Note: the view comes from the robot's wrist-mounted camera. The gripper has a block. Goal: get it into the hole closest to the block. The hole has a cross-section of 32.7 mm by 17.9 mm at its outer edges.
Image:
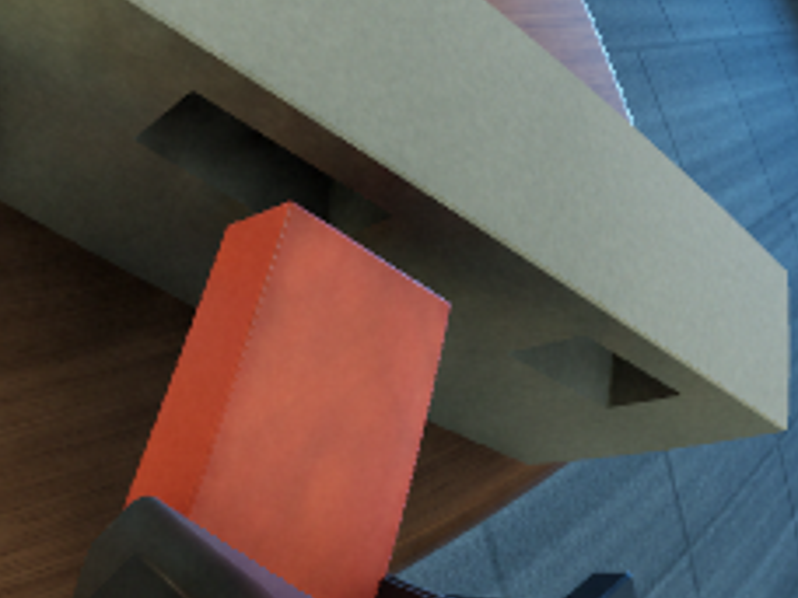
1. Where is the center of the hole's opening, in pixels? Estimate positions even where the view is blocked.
[261, 177]
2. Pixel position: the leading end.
[342, 265]
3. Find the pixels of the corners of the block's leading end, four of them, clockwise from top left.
[226, 223], [291, 197], [452, 302], [382, 318]
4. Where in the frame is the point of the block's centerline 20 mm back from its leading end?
[299, 411]
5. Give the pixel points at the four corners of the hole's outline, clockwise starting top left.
[132, 139], [192, 90], [394, 216], [316, 247]
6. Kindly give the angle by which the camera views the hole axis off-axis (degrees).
61
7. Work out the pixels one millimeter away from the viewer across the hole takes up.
3.7
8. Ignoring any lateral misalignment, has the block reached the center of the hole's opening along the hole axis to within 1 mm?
no
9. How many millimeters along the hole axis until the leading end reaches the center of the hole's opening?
9.7 mm
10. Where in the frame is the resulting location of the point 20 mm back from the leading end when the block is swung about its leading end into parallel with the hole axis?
[300, 412]
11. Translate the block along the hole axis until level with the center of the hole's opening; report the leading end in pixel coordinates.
[359, 201]
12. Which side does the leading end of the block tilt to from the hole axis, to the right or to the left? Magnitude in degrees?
0°
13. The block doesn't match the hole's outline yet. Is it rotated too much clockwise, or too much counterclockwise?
It's rotated too much clockwise.
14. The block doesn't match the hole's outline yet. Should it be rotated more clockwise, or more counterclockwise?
It should be rotated more counterclockwise.
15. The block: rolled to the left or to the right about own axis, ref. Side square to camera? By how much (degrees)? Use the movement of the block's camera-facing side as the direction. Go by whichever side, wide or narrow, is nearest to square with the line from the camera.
36° right
